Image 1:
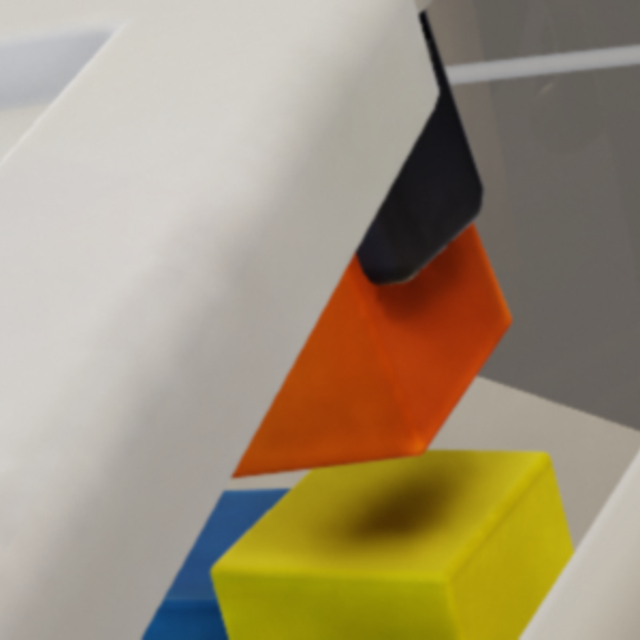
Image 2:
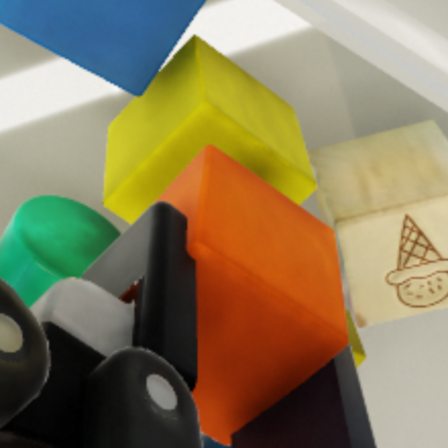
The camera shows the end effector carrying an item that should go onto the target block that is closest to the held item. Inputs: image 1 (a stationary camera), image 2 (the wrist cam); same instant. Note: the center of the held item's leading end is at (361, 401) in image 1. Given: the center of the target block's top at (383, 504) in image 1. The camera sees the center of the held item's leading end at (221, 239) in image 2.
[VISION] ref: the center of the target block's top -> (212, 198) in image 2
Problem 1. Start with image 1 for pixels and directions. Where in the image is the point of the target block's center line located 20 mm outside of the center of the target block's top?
(346, 347)

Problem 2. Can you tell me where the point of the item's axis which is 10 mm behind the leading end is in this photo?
(331, 326)

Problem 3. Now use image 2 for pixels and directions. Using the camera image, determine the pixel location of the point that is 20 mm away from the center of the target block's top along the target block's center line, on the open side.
(223, 265)

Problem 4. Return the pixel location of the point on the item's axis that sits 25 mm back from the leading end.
(217, 341)

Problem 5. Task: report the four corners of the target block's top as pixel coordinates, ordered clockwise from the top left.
(203, 100), (322, 188), (219, 285), (101, 207)

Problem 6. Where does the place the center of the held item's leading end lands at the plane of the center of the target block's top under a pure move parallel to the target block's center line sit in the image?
(213, 197)

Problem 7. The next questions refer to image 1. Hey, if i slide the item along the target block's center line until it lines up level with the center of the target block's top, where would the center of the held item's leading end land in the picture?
(385, 504)

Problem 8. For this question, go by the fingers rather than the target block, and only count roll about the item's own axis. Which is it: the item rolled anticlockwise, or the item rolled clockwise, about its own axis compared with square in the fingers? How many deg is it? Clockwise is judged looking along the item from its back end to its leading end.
anticlockwise, 5°

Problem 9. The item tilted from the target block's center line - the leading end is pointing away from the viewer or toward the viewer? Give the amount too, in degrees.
away, 1°

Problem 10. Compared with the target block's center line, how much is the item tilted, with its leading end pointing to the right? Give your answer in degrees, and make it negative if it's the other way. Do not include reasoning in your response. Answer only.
7

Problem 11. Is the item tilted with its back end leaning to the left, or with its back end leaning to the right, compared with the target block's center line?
left

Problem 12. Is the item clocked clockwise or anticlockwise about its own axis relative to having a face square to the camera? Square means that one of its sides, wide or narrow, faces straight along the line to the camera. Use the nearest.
clockwise

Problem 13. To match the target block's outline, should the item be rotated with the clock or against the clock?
with
